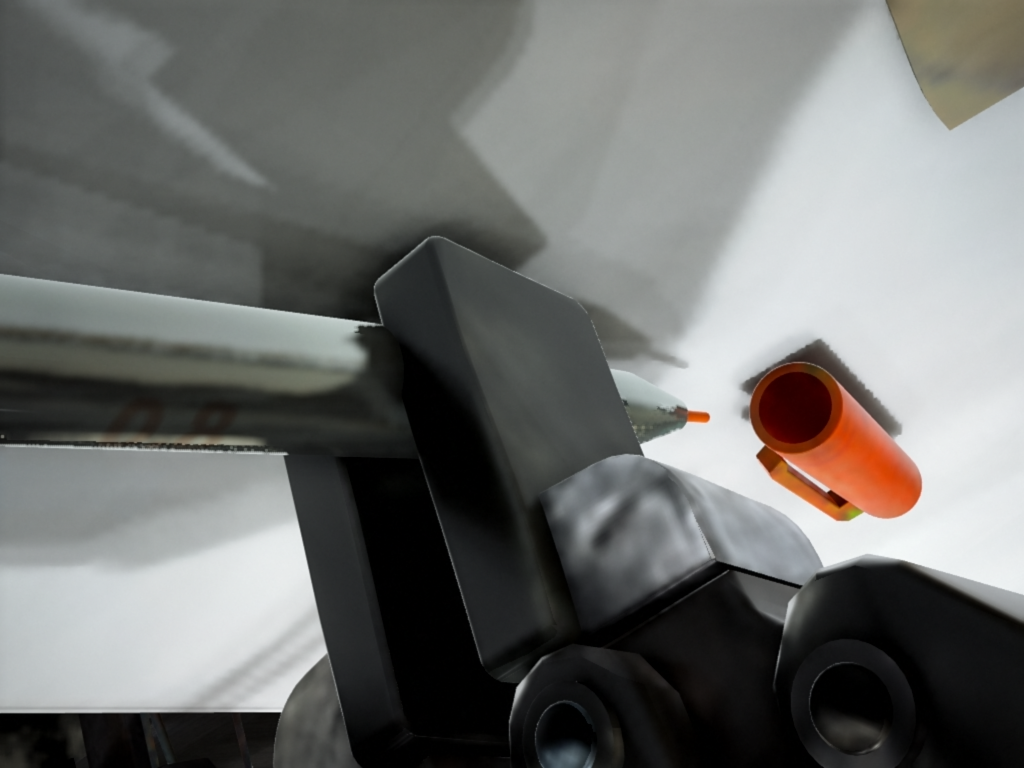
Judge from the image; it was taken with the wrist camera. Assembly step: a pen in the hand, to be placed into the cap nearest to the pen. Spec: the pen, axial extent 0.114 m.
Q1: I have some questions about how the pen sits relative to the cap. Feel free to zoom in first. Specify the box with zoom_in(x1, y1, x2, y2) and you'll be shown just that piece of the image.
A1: zoom_in(550, 280, 880, 610)
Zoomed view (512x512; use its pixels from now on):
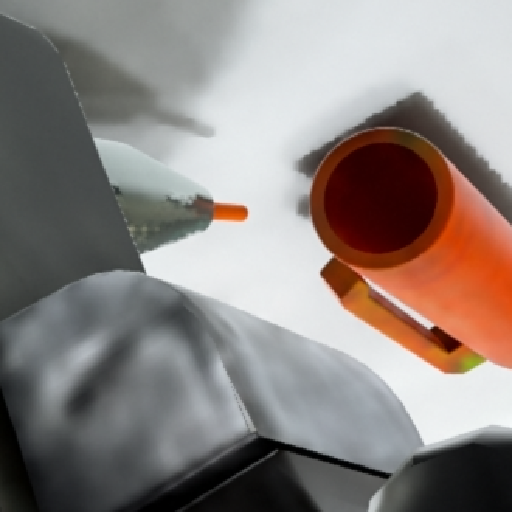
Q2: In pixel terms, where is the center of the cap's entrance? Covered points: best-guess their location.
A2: (379, 197)
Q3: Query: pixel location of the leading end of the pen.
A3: (240, 213)
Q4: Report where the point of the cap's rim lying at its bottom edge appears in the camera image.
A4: (383, 254)
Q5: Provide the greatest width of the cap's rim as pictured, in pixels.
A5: 116 px
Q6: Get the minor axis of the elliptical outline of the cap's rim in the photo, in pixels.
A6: 109 px
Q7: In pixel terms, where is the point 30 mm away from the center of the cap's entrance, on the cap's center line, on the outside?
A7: (265, 102)
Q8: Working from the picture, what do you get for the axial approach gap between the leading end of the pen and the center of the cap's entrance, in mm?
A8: 14.9 mm
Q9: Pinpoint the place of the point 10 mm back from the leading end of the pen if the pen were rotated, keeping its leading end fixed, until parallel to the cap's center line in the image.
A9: (195, 183)
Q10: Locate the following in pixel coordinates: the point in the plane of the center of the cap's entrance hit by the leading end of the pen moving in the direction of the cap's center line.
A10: (298, 251)
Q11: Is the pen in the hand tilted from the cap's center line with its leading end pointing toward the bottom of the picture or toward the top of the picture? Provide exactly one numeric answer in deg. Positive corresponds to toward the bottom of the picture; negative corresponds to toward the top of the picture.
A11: -9
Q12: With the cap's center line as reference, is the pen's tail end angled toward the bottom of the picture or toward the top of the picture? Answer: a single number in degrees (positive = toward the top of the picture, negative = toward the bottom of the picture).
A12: -9
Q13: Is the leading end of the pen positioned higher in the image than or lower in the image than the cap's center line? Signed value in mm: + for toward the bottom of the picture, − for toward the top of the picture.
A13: 3.8
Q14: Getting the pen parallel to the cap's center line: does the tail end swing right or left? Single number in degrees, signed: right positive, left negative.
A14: 9
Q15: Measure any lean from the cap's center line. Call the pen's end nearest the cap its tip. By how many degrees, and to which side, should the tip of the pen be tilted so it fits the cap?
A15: 9° to the left
